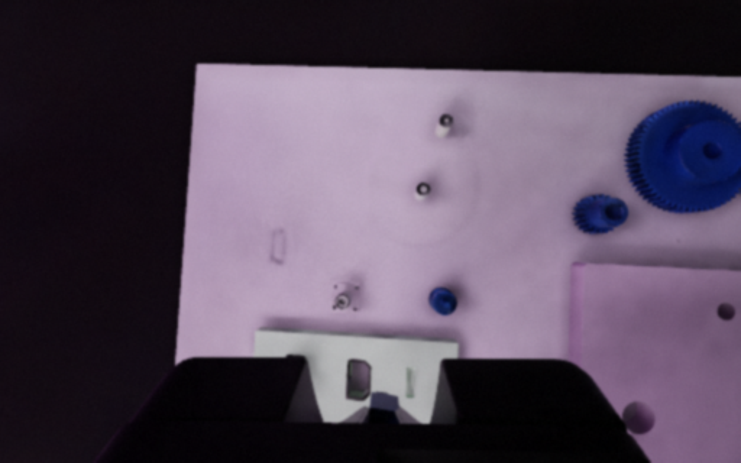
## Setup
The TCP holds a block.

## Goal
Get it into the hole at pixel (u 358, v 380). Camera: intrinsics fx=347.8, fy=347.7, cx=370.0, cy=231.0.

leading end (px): (381, 410)
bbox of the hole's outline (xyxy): [348, 361, 368, 397]
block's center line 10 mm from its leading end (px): (381, 419)
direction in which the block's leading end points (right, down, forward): [0.04, 0.11, 0.99]
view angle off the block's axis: 21°
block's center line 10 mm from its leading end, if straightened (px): (381, 421)
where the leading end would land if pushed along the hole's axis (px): (382, 382)
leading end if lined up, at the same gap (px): (352, 407)
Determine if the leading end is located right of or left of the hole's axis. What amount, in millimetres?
13.6 mm right
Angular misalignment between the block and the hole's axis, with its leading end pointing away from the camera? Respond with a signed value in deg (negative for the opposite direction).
4
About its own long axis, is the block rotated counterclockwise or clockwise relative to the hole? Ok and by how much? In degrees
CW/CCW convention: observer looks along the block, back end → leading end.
5° clockwise
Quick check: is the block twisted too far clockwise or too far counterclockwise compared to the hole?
clockwise
